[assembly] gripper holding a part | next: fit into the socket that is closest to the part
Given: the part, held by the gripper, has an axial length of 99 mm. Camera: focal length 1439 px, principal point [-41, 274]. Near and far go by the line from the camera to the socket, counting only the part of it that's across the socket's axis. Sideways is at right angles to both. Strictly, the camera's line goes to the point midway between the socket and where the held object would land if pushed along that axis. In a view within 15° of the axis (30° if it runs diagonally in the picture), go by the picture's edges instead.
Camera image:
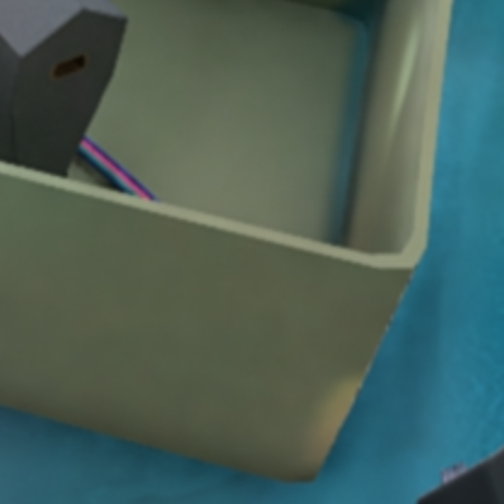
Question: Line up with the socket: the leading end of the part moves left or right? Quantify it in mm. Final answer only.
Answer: 1.7 mm left
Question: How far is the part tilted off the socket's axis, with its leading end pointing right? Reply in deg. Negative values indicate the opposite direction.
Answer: +32
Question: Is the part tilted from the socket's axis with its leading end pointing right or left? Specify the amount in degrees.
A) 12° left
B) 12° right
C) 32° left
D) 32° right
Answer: D
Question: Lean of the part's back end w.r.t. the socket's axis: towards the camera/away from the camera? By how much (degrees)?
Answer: 33° away
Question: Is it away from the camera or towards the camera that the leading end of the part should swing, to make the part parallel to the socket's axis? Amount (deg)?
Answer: 33° away
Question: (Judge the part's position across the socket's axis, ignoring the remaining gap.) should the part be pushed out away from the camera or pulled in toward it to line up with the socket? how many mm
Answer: pushed out away from the camera, 2.2 mm
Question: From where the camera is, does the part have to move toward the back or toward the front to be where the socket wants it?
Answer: back
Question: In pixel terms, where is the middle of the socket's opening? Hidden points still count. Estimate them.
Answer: [69, 66]
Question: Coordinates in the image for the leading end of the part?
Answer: [452, 465]
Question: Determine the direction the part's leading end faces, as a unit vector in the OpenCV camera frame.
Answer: [-0.20, -0.97, -0.12]
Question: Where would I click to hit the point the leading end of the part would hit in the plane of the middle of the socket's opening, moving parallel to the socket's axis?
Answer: [71, 56]
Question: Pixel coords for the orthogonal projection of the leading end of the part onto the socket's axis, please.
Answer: [446, 474]
